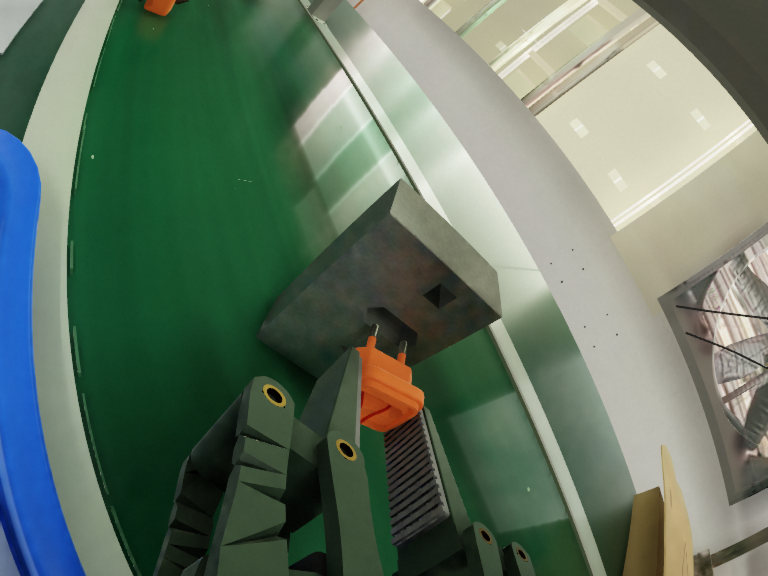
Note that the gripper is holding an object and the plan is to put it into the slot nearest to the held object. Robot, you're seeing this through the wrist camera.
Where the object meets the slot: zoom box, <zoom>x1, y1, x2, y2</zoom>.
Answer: <zoom>290, 250, 480, 440</zoom>
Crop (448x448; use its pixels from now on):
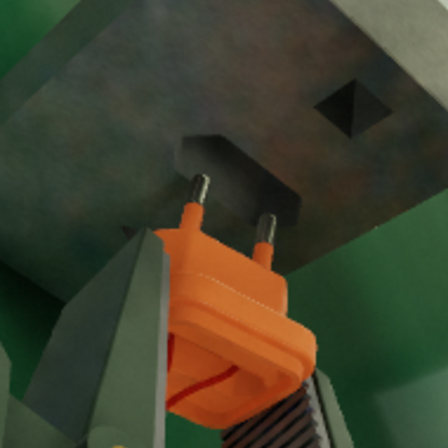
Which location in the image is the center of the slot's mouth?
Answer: [238, 183]
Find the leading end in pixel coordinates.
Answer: [235, 198]
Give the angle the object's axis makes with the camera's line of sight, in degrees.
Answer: 47°
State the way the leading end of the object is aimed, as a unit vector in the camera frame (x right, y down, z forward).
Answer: [0.15, -0.62, 0.77]
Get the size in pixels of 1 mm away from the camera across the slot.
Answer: 3.2
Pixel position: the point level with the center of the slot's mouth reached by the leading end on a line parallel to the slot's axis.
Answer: [237, 191]
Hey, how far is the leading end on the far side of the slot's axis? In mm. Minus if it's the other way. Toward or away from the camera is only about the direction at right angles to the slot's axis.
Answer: +2.4
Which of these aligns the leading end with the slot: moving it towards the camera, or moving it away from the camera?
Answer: Towards
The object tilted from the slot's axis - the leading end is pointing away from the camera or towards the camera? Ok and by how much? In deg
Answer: Away, 1°
